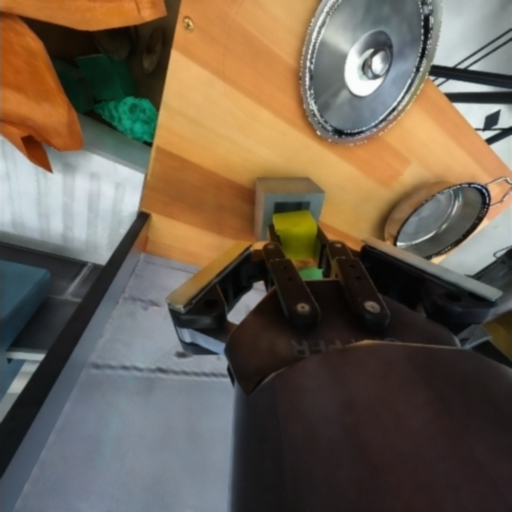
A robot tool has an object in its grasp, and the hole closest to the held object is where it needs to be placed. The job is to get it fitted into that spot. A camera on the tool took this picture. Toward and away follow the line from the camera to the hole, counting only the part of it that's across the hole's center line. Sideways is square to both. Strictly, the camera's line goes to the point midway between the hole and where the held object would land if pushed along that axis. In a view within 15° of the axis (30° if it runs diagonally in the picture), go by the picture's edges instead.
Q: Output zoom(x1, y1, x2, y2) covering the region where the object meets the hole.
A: zoom(230, 170, 330, 270)
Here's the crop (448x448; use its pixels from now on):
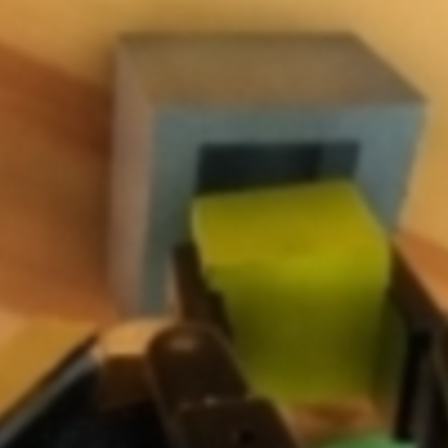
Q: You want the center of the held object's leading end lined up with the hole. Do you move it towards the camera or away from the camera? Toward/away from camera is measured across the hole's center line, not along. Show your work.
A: Leading end at [272, 258], hole at [269, 218]
Gap along the axis ≈ 3.7 mm
Pushed straight in, it lands at [267, 248]
Its miss has a component of 25.3 px away from the camera
Scale that way ≈ 4.31 px/mm
Offset = 25.3 / 4.31 = 5.9 mm
So: towards
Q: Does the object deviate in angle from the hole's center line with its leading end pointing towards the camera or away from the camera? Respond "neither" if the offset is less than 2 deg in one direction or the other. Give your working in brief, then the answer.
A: Leading end at [272, 258]
20 mm back along its center line: [290, 307]
If it were straight, that would be at [304, 316]
The difference has a component of 13.0 px towards the camera
At about 4.47 px/mm, that's 13.0 / 4.47 = 2.9 mm
Its rear end leans asin(2.9 / 20) = 8° that way, so its leading end points away from the camera
So: away
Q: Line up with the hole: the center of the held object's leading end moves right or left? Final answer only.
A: right
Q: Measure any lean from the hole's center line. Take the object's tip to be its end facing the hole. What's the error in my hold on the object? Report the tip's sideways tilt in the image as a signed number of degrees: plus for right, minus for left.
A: 4°
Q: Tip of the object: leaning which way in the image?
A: Right
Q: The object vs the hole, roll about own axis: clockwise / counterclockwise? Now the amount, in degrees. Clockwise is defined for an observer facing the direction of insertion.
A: counterclockwise, 9 deg
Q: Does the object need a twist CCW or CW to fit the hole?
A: It needs a 9° twist CW.
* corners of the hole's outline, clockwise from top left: [199, 143], [362, 140], [330, 283], [184, 289]
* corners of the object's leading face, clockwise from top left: [191, 195], [350, 176], [347, 316], [202, 332]
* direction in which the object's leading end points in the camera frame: [-0.01, -0.55, 0.84]
